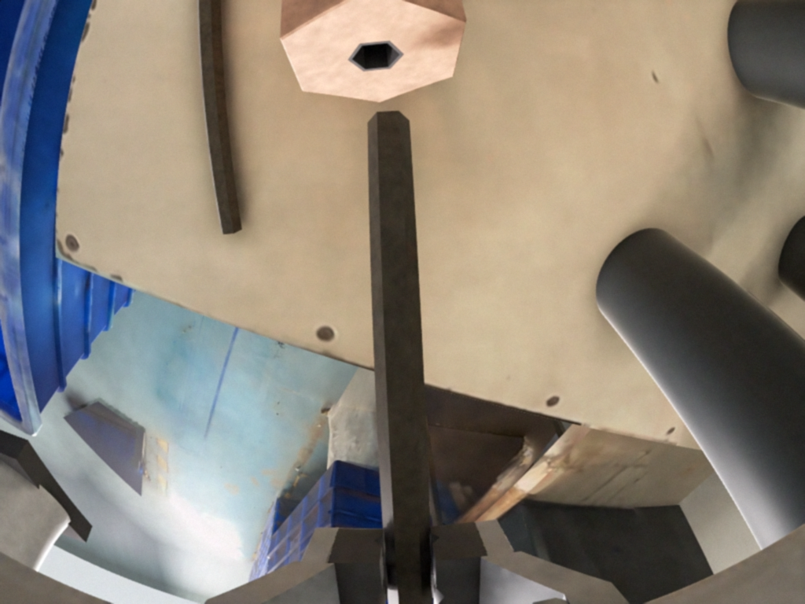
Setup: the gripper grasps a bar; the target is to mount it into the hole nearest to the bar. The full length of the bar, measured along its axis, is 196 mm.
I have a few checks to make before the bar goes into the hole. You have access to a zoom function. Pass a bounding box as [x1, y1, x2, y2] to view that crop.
[240, 0, 550, 310]
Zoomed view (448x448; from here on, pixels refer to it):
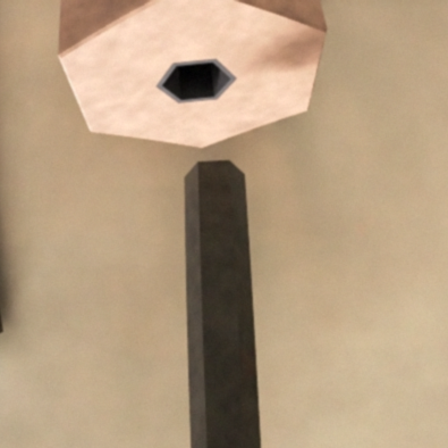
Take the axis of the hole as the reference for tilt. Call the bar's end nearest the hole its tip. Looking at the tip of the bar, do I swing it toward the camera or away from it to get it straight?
Toward
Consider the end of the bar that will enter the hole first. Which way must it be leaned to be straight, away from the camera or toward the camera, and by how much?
Toward the camera, 7°
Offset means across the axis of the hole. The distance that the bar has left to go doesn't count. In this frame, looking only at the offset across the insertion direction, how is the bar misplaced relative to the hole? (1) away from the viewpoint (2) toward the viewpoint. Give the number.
1
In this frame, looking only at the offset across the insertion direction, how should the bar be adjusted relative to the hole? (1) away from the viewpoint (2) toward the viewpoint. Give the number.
2
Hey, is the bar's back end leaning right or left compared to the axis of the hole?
Left
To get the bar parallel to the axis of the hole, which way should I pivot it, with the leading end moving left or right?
Left
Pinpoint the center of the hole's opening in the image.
(196, 81)
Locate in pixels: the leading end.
(214, 175)
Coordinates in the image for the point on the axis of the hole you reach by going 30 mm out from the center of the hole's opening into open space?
(212, 237)
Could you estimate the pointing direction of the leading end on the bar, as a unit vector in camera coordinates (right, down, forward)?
[-0.05, -0.99, 0.14]
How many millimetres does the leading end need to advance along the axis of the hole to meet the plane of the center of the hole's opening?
17 mm
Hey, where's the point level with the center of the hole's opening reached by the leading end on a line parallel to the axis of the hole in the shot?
(205, 96)
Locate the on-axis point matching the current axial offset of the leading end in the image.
(204, 163)
